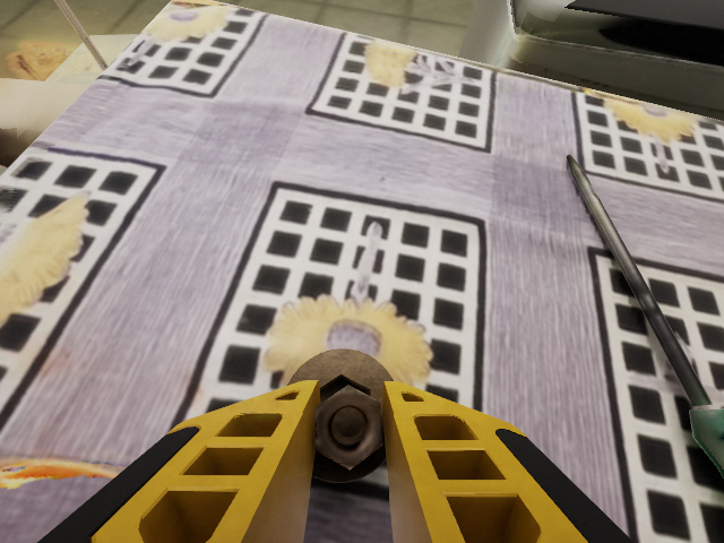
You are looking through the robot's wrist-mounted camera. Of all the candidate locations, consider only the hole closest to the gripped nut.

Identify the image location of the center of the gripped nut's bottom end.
(349, 420)
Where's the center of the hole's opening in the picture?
(341, 409)
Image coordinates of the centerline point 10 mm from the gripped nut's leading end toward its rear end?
(348, 425)
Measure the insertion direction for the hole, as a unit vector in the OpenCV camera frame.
[-0.06, 0.43, 0.90]
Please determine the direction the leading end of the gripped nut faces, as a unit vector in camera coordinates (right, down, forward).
[-0.02, 0.32, 0.95]
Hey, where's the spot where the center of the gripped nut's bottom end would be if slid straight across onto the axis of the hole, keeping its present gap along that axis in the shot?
(341, 409)
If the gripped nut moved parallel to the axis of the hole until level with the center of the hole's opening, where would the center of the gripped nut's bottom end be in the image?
(349, 420)
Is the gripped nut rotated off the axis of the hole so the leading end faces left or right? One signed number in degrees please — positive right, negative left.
2.3
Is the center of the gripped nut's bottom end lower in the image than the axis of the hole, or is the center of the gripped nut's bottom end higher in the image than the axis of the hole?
lower
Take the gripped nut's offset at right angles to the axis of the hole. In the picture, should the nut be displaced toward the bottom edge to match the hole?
No
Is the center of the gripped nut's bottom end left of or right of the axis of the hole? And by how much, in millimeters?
2.5 mm right
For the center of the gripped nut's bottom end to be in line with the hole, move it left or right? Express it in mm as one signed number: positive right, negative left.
-2.5
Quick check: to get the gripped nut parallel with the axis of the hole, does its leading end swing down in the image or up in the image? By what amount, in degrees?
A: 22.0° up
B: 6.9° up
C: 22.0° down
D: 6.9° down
D
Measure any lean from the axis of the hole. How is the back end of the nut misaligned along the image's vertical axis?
Tilted down
